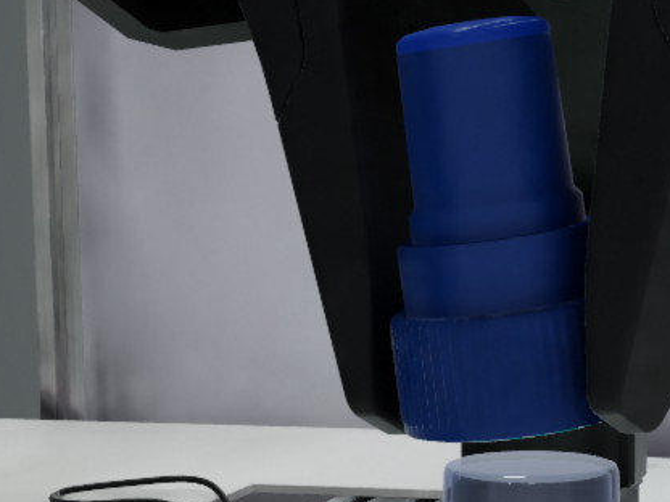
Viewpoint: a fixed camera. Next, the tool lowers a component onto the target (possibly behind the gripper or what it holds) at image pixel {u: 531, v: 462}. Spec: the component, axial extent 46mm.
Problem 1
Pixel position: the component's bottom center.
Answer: (523, 417)
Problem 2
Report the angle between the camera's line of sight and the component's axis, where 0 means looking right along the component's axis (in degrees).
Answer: 80 degrees
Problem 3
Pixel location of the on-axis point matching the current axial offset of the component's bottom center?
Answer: (531, 415)
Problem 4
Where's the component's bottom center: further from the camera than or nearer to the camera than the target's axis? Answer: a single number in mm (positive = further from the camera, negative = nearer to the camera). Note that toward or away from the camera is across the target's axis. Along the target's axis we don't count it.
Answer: -1.4
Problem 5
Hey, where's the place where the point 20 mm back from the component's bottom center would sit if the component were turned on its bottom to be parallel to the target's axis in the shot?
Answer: (523, 245)
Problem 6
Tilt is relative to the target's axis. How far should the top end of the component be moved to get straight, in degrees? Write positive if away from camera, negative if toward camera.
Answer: +3°
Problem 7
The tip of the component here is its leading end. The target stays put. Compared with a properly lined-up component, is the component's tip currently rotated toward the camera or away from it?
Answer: The tip is rotated 3° away from the camera.
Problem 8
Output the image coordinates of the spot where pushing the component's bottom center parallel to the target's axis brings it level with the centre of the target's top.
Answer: (523, 464)
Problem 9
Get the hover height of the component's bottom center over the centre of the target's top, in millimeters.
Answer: 5.5 mm
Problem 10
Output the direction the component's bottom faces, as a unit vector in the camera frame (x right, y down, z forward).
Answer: [0.14, 0.97, 0.18]
